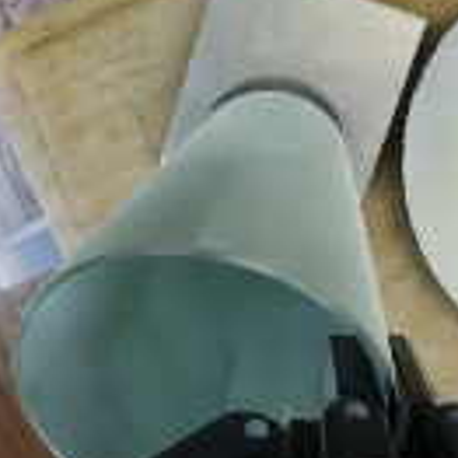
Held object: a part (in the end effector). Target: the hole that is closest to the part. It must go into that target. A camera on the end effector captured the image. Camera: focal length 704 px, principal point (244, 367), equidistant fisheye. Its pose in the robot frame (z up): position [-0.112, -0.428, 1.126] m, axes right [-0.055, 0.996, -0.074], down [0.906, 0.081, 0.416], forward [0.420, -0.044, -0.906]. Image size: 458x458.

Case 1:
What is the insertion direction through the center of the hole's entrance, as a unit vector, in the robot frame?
[0.00, 0.00, -1.00]
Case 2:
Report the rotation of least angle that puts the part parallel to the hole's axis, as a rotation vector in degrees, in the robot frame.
[-4, -18, 0]
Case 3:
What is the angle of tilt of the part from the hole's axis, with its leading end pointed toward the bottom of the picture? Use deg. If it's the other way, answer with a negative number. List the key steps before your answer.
Leading end at (272, 160)
50 mm back along its center line: (251, 231)
If it were straight, that would be at (266, 183)
The difference has a component of 49.7 px toward the bottom of the picture
At about 3.29 px/mm, that's 49.7 / 3.29 = 15.1 mm
Its back end leans asin(15.1 / 50) = 18° that way, so its leading end points toward the top of the picture
So: -18
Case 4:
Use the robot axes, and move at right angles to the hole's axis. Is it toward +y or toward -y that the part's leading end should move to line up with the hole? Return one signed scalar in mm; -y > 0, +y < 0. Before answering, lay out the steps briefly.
Move to the right ≈ -0.8 mm, along [-0.06, 1.00, 0.00]
Move toward the bottom of the picture ≈ -1.4 mm, along [1.00, 0.06, 0.00]
y: -0.8 × 1.0 + -1.4 × 0.06 = -0.9 mm
So: 0.9
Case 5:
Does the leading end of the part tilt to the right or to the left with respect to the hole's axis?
right
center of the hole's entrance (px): (272, 149)
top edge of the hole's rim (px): (273, 75)
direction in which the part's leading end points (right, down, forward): [0.16, -0.67, 0.73]
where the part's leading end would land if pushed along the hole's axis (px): (274, 153)
